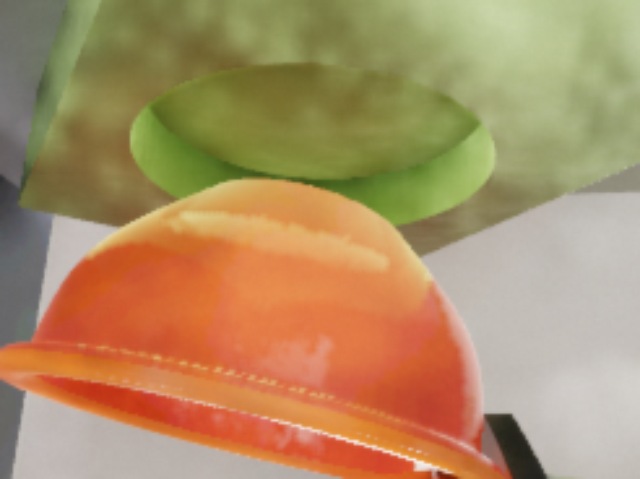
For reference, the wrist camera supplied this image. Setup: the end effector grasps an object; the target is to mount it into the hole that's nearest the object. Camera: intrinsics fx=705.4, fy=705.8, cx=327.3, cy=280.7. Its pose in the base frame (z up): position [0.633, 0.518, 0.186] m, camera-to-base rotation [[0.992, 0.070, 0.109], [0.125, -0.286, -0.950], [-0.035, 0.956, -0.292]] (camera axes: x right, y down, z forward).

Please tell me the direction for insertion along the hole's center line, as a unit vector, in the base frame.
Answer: [0.00, 0.00, -1.00]

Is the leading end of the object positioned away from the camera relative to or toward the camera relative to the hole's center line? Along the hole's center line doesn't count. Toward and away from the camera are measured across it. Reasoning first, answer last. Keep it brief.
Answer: Leading end at (303, 227), hole at (313, 167)
Gap along the axis ≈ 8.8 mm
Pushed straight in, it lands at (305, 194)
Its miss has a component of 27.1 px away from the camera
Scale that way ≈ 1.8 px/mm
Offset = 27.1 / 1.8 = 15.1 mm
Answer: Away

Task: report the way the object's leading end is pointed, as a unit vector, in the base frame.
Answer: [0.19, -0.01, -0.98]

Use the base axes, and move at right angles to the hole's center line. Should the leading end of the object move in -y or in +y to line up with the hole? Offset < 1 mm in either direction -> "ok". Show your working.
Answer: Move right ≈ 1.5 mm, along [1.00, 0.08, 0.00]
Move away from the camera ≈ -15.0 mm, along [0.08, -1.00, 0.00]
y: 1.5 × 0.08 + -15.0 × -1.0 = 15.1 mm
Answer: +y

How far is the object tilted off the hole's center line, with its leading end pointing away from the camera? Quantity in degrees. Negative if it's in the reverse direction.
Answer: +1

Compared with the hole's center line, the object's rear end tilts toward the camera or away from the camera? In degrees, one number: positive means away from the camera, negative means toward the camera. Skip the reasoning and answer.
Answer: -1

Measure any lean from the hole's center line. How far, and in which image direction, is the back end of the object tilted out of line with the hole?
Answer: 11° to the left

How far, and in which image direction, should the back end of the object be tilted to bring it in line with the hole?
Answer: 11° to the right

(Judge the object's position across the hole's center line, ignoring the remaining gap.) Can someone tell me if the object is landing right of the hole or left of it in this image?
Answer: It's landing left of it.

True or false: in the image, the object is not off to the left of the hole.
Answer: False

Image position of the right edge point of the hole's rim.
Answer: (488, 176)

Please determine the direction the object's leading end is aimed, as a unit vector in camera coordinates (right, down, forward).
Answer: [0.22, -0.92, 0.32]
